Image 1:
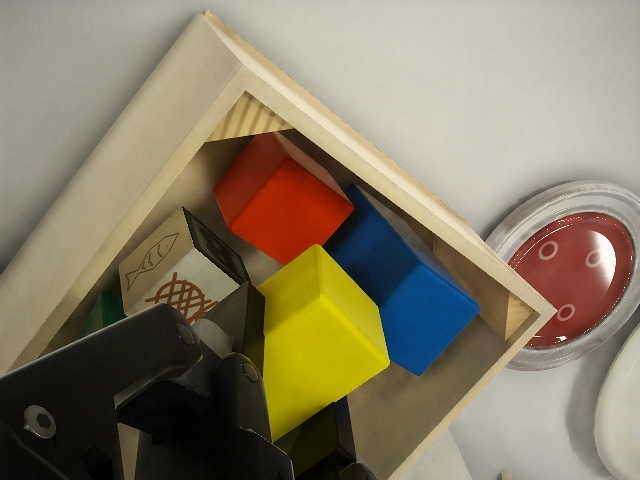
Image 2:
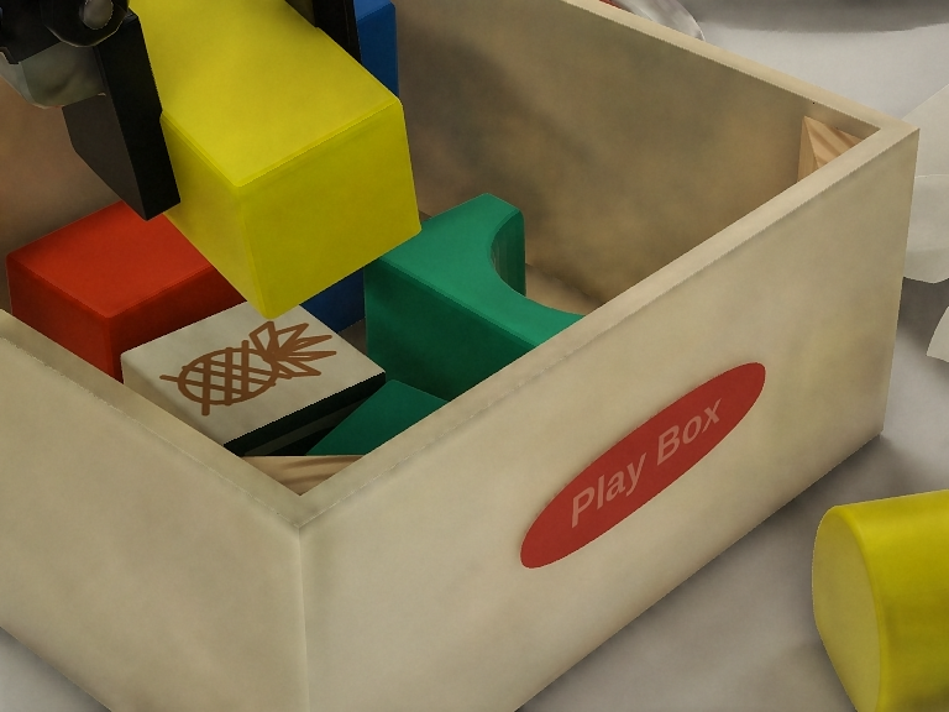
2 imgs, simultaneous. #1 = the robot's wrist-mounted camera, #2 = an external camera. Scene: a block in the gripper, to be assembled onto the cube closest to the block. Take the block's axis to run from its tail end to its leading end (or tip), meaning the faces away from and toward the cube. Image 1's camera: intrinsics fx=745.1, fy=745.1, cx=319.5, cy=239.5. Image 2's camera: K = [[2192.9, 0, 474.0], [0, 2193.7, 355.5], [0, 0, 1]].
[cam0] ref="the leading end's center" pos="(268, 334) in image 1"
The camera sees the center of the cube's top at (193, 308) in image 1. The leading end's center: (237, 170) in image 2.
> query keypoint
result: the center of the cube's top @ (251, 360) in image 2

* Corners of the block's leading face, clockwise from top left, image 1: (158, 360), (315, 240), (380, 308), (226, 418)
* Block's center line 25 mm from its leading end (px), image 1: (267, 388)
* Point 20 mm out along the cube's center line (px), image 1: (204, 345)
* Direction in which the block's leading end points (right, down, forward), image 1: [-0.06, -0.45, 0.89]
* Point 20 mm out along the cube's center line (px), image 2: (242, 253)
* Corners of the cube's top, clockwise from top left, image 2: (115, 351), (279, 284), (389, 370), (220, 446)
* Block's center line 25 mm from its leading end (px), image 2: (214, 50)
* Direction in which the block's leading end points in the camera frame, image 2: [0.05, 0.65, 0.76]
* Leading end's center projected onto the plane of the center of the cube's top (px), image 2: (248, 296)
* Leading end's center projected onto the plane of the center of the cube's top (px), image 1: (249, 291)
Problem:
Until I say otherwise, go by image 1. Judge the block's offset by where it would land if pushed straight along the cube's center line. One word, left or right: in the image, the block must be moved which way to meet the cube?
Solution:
left
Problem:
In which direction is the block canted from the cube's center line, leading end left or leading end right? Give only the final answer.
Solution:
Right
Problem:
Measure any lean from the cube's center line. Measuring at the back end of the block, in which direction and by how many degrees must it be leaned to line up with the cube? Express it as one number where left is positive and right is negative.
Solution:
-13.4°
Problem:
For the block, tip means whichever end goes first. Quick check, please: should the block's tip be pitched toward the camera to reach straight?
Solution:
Yes
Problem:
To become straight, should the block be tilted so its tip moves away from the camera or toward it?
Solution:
It should be tilted so its tip moves toward the camera.
